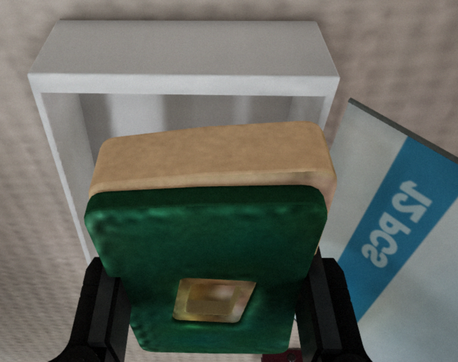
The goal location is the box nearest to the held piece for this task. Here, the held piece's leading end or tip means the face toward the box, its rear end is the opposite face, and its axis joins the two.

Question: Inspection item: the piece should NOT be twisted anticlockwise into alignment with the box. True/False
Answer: True
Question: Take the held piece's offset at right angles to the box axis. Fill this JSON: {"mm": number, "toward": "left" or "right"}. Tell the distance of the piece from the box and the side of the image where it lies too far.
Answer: {"mm": 11.2, "toward": "right"}
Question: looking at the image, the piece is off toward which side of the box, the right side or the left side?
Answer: the right side
